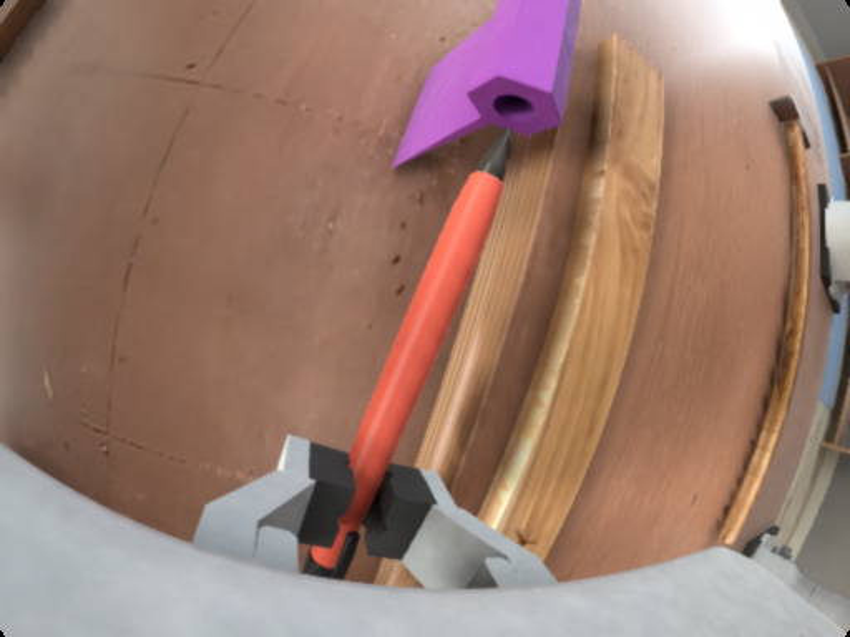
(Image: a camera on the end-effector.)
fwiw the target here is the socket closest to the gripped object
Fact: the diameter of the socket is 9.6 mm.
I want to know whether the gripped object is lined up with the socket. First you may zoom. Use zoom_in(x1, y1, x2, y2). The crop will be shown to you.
zoom_in(370, 50, 590, 270)
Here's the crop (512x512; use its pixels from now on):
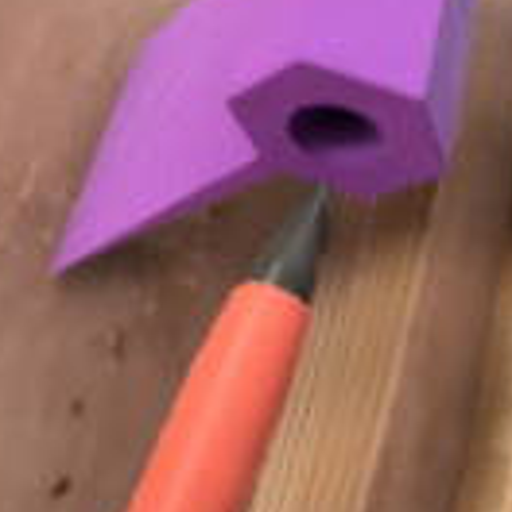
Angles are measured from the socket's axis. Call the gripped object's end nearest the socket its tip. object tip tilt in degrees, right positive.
6
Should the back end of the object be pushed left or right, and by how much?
Right, 6°
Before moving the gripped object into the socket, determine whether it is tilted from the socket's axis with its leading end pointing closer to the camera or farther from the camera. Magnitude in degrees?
4 degrees closer
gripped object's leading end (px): [326, 180]
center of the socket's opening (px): [336, 136]
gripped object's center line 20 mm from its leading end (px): [249, 362]
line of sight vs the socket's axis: 54 degrees
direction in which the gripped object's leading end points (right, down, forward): [0.39, -0.92, -0.08]
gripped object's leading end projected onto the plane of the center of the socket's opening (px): [337, 138]
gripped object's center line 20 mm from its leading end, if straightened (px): [274, 365]
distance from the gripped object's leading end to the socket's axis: 0.0004 m
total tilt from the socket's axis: 8 degrees
